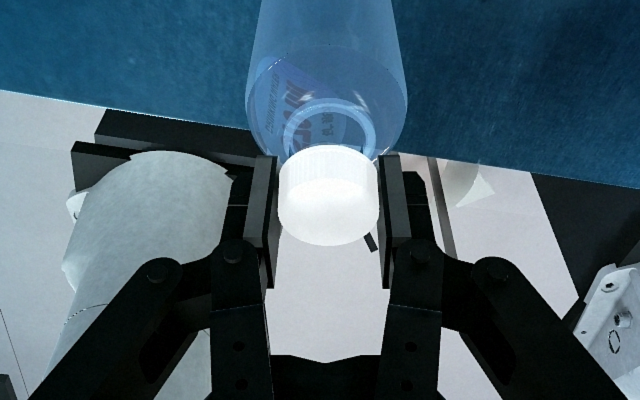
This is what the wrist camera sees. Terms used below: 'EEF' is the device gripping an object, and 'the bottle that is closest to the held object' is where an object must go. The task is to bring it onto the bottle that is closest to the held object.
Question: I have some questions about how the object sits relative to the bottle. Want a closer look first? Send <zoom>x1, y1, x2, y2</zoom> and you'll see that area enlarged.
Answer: <zoom>190, 60, 400, 270</zoom>
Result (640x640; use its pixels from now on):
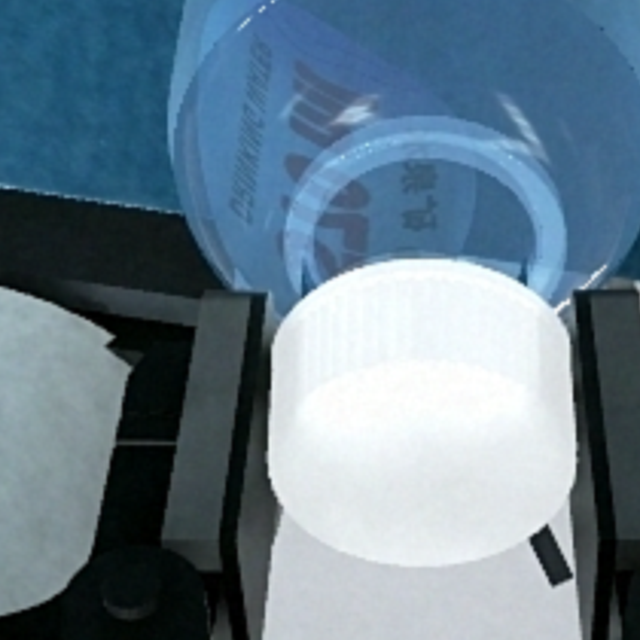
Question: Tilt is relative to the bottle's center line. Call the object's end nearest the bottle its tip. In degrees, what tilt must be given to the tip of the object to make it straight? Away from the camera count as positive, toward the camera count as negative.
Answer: +5°
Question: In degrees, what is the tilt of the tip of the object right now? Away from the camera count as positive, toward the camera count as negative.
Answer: -5°
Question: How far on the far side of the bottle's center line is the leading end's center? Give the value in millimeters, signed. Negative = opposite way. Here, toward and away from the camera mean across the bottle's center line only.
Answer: 2.0
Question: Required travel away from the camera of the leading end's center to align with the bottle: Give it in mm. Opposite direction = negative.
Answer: -2.0
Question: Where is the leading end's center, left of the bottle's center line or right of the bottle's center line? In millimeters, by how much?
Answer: left, 0.4 mm
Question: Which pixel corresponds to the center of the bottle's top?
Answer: [425, 252]
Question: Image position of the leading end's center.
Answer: [421, 369]
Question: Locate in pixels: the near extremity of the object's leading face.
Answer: [421, 257]
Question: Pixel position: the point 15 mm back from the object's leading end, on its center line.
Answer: [422, 478]
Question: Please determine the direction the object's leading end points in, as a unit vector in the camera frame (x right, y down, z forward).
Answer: [0.01, -0.75, 0.67]
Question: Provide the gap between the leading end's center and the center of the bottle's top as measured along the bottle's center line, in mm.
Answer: 17.4 mm
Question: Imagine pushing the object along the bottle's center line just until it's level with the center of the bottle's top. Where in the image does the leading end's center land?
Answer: [421, 267]
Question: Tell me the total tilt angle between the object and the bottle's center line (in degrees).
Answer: 5 deg
